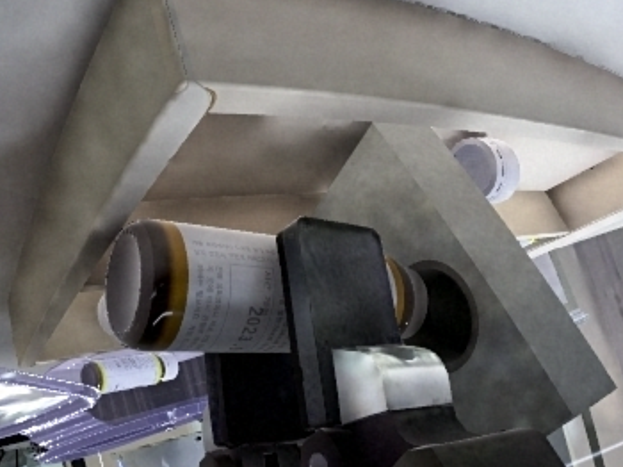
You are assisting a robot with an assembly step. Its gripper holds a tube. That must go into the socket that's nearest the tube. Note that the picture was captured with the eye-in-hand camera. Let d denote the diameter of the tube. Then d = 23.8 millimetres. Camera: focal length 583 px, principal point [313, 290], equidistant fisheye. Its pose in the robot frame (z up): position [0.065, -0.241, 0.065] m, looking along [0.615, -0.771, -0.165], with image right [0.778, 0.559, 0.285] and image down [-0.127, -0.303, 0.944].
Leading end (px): [400, 302]
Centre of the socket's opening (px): [431, 318]
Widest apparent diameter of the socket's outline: 100 px
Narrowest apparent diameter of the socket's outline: 74 px
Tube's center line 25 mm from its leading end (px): [322, 297]
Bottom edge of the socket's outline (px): [442, 366]
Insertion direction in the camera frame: [0.78, -0.13, 0.61]
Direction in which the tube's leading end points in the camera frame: [0.78, 0.06, 0.62]
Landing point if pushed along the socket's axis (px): [414, 299]
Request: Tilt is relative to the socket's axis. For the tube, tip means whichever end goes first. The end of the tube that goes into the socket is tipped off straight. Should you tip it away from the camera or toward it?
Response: toward
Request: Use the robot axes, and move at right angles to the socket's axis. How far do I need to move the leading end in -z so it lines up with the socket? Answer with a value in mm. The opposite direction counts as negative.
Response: -5.9
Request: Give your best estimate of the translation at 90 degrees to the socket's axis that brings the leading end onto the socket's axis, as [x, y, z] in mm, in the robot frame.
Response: [0.0, 3.6, 5.9]
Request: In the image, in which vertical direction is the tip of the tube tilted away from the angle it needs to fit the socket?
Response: Down
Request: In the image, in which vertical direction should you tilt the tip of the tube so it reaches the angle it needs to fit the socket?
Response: Up
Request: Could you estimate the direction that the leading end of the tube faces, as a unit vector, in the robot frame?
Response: [0.98, -0.06, 0.18]
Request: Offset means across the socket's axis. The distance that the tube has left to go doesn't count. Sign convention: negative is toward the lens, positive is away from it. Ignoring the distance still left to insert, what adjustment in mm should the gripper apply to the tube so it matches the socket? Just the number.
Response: -4.2
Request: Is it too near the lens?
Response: No
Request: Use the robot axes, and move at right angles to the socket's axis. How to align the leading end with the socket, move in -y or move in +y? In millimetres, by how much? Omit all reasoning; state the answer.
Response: +y, 3.6 mm
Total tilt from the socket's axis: 11°
